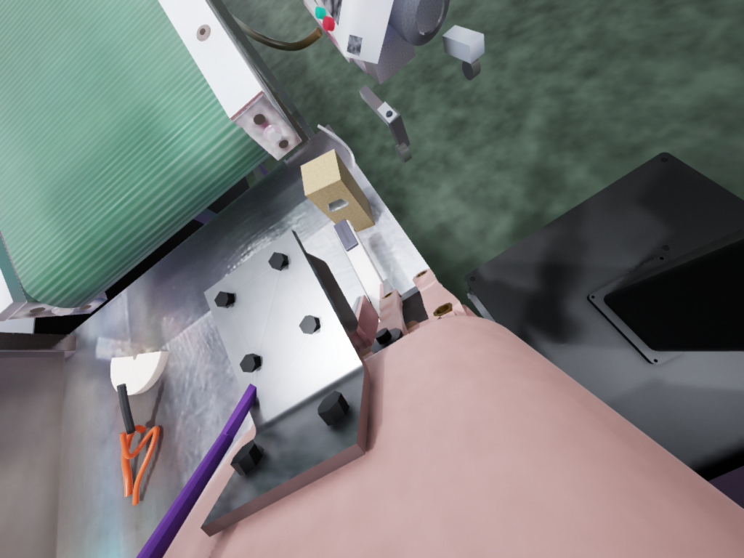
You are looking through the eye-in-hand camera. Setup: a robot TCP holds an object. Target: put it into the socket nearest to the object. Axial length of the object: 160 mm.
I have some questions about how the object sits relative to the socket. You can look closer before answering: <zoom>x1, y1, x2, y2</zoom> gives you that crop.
<zoom>290, 170, 410, 290</zoom>
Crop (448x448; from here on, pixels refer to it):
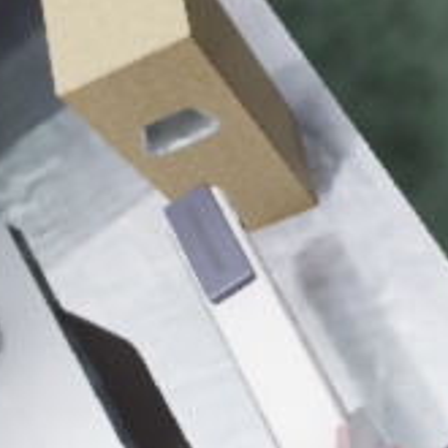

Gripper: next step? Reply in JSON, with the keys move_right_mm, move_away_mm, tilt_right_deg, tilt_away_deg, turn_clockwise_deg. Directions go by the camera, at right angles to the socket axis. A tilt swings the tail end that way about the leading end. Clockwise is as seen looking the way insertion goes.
{"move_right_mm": 0.3, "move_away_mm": 3.0, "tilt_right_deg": -13, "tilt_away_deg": 4, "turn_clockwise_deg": 0}

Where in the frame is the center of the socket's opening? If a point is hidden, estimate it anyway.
(176, 131)

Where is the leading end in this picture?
(189, 203)

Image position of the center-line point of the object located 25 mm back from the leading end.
(232, 285)

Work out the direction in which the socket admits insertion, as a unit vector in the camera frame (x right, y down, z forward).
[-0.21, -0.92, 0.34]

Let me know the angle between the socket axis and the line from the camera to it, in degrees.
52

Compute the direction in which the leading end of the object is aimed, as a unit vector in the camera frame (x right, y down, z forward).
[-0.43, -0.82, 0.38]

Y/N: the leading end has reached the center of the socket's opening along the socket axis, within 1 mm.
no

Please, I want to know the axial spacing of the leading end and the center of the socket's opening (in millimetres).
22.9

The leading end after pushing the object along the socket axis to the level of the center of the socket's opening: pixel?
(173, 123)

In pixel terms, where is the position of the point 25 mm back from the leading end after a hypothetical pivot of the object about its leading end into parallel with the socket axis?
(208, 296)
